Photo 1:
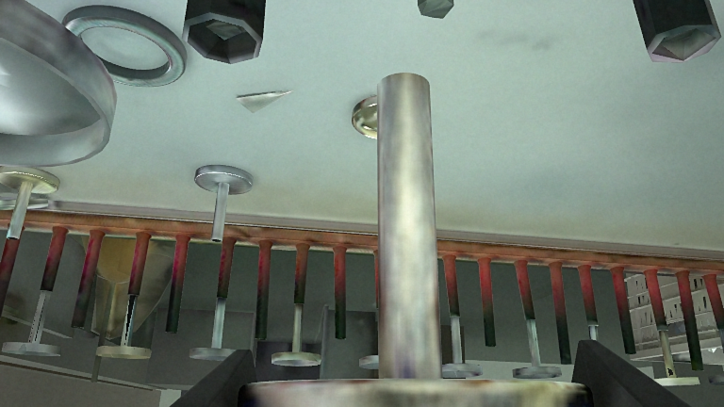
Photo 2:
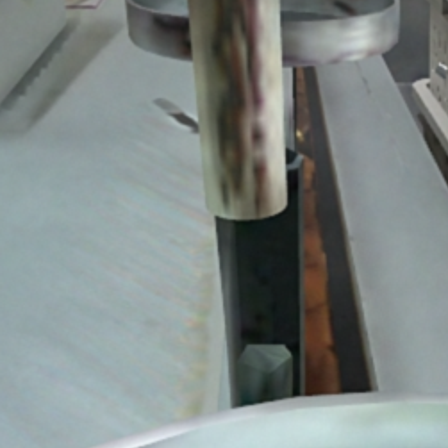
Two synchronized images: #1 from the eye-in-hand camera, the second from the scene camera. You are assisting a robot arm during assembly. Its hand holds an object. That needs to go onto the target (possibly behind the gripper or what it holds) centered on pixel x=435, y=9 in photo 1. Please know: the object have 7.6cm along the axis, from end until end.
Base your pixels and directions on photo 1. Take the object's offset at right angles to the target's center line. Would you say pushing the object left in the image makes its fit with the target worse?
Yes
